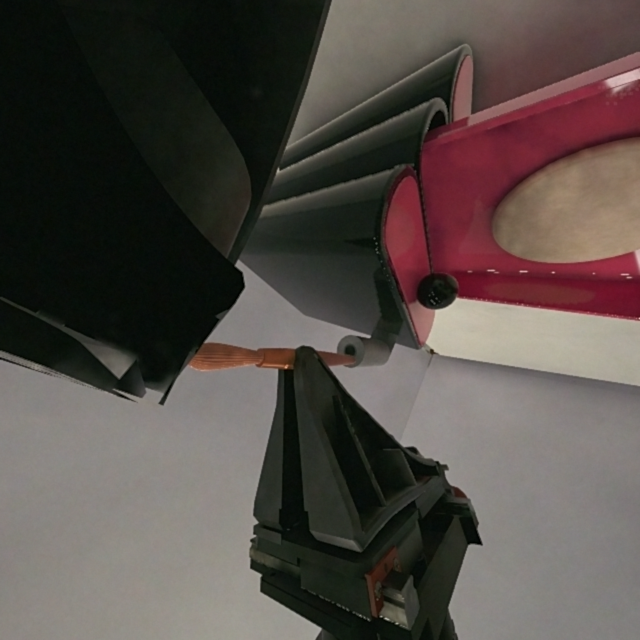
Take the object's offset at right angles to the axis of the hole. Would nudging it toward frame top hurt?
No

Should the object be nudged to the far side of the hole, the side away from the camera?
Yes
